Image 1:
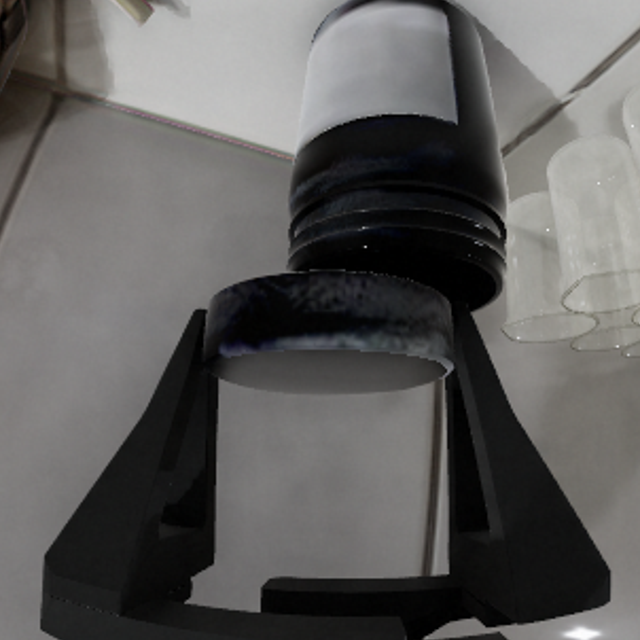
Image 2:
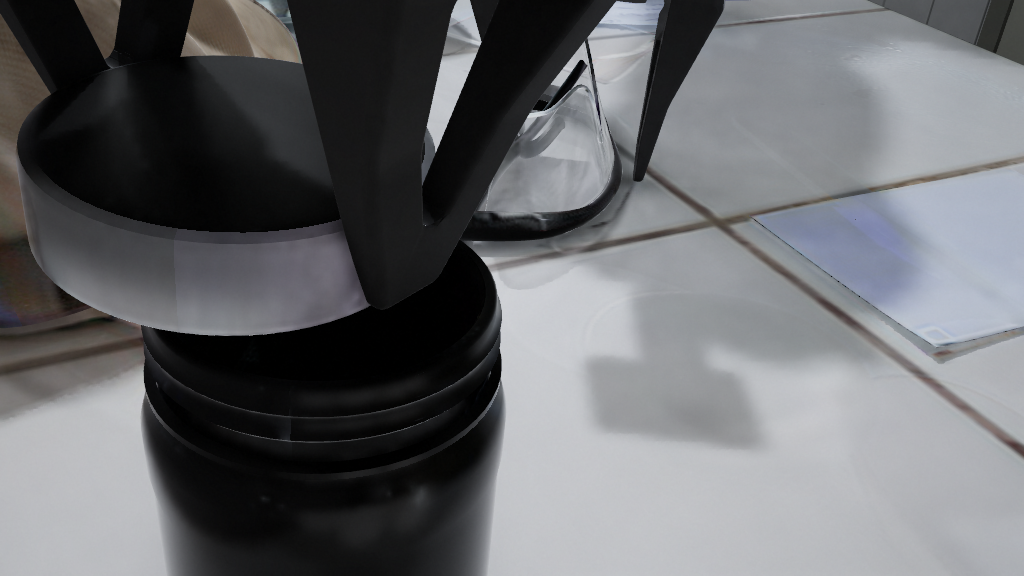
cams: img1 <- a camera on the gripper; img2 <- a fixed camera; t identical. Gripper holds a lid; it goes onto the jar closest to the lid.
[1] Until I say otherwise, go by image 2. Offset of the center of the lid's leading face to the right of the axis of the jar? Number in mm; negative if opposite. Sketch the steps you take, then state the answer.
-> Leading end at (238, 220), jar at (326, 283)
Gap along the axis ≈ 6.6 mm
Pushed straight on, it lands at (240, 253)
Its miss has a component of 84.0 px left
Scale that way ≈ 6.0 px/mm
Offset = 84.0 / 6.0 = 14.0 mm
So: -14.0
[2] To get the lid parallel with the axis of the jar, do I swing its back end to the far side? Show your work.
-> Leading end at (238, 220)
10 mm back along its center line: (237, 168)
If it were straight, that would be at (234, 166)
The difference has a component of 1.5 px to the near side
At about 2.68 px/mm, that's 1.5 / 2.68 = 0.6 mm
Its back end leans asin(0.6 / 10) = 3° that way, so its leading end points to the far side
So: Yes
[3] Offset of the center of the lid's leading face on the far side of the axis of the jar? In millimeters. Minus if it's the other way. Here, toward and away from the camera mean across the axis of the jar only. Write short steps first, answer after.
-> Image 2: leading end at (238, 220), jar at (326, 283)
Image 1: leading end at (328, 316), jar at (396, 293)
Let g be the gap along the axis, d the offset away from image 2's camera, and s the offset to the right in image 2
s ≈ -14.0 mm
In image 2 it looks 11.2 mm out along the axis: 0.84 g + 0.54 d + 0.03 s = 11.2
In image 1 it looks 6.8 mm out along the axis: 0.94 g - 0.25 d - 0.25 s = 6.8
Solving: g = 6.5 mm, d = 11.4 mm
So: 11.4
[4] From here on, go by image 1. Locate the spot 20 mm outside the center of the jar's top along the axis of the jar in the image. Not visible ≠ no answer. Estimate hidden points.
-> (393, 366)
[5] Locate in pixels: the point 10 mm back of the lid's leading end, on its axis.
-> (328, 352)
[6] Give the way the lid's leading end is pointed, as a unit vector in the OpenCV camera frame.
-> [0.03, -0.85, 0.52]
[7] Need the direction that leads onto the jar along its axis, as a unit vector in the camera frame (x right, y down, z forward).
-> [0.10, -0.85, 0.51]
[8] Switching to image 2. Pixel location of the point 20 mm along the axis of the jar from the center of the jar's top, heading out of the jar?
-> (323, 176)
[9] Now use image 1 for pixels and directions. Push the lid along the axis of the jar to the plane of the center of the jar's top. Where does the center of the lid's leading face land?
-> (330, 294)
